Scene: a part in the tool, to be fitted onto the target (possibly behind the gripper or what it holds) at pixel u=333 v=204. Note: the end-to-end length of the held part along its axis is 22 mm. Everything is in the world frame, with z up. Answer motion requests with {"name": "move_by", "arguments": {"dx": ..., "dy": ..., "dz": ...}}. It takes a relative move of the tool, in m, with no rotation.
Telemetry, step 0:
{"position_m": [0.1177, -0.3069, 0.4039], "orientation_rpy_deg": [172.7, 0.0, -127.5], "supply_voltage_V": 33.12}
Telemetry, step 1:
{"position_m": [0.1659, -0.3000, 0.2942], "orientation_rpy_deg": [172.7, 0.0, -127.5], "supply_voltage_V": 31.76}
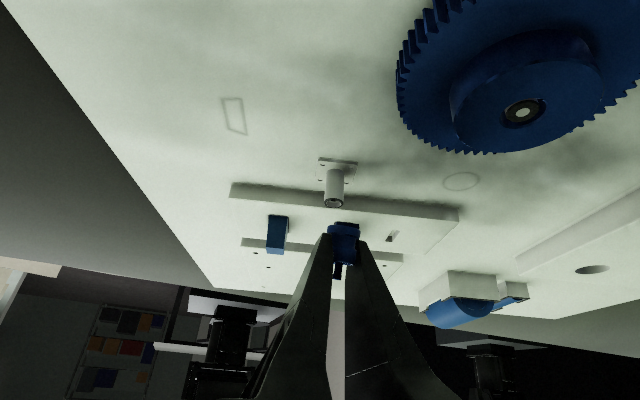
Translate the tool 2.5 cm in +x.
{"name": "move_by", "arguments": {"dx": 0.0250, "dy": 0.0000, "dz": 0.0000}}
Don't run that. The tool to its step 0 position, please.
{"name": "move_by", "arguments": {"dx": -0.0482, "dy": -0.0069, "dz": 0.1097}}
